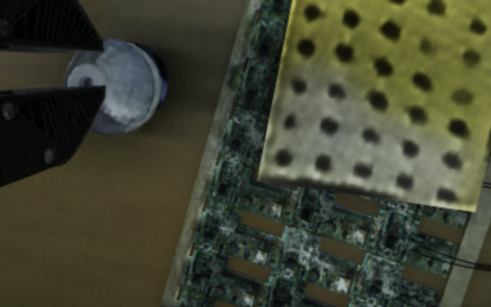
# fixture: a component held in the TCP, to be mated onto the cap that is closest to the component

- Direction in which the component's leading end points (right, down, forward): [0.05, 0.03, 1.00]
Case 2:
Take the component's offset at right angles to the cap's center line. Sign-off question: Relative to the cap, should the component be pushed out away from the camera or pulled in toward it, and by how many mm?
Out away from the camera, 7.5 mm
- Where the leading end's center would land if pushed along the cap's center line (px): [122, 85]
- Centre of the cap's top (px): [107, 87]
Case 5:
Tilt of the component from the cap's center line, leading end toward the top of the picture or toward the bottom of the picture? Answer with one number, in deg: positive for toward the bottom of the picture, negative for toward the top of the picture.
5.1
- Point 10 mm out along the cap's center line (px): [97, 87]
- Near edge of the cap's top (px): [154, 88]
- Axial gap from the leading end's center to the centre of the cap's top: 31.5 mm
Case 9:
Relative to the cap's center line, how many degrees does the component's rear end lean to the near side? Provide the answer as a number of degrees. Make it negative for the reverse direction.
6.3
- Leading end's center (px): [90, 84]
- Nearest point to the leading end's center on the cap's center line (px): [73, 87]
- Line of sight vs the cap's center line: 25.4 deg
